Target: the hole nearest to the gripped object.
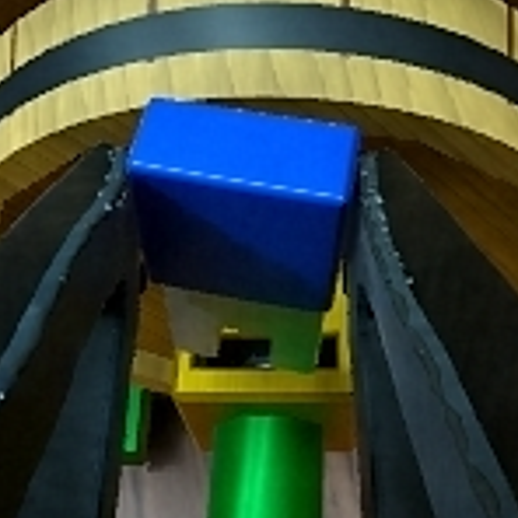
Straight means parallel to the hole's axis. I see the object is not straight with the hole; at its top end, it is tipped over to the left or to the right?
It is tipped to the right.
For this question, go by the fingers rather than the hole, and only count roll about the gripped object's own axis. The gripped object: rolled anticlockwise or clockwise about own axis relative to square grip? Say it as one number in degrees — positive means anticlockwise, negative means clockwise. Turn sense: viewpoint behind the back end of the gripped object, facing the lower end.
-10
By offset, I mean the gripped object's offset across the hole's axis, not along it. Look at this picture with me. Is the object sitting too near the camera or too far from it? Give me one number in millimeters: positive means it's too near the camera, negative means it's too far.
+3.0 mm
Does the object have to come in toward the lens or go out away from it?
out
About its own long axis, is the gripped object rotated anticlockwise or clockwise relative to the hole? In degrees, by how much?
Clockwise, 9 degrees
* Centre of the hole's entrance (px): [265, 350]
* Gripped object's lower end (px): [246, 357]
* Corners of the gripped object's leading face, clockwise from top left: [184, 336], [314, 359], [310, 378], [179, 354]
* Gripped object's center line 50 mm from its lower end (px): [244, 150]
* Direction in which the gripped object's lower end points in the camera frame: [0.02, 0.70, 0.71]
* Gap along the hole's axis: 0.58 cm
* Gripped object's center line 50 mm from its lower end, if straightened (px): [198, 156]
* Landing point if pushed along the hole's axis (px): [250, 372]
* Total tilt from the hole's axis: 5 degrees
